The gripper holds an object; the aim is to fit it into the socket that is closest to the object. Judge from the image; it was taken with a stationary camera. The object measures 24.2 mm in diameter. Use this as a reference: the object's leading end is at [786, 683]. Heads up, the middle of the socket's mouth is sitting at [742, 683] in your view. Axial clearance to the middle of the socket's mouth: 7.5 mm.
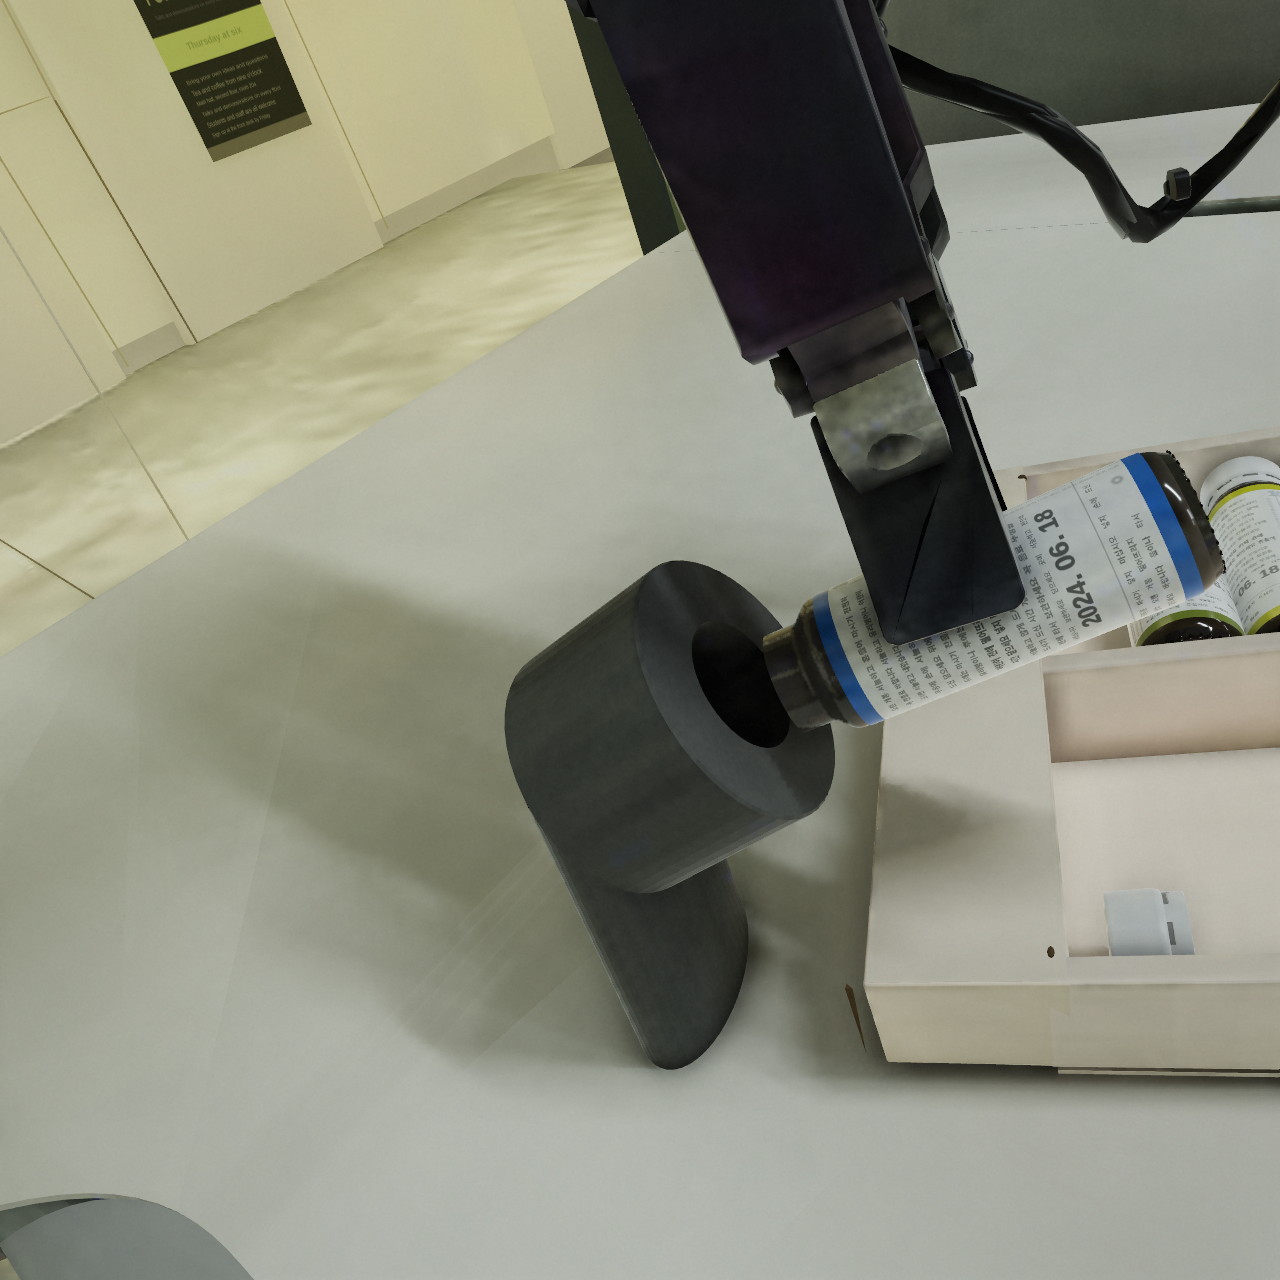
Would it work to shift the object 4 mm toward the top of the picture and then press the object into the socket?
No. Tilt the object's back end 8° toward the top of the picture and 15° toward the viewer, pivoting on its leading end. Then make that move, and slide it straight in.
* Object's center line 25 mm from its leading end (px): [921, 626]
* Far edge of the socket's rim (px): [771, 665]
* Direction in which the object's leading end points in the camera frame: [-0.86, 0.39, 0.34]
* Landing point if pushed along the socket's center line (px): [754, 702]
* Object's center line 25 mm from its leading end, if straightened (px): [902, 612]
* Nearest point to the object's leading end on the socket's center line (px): [773, 663]
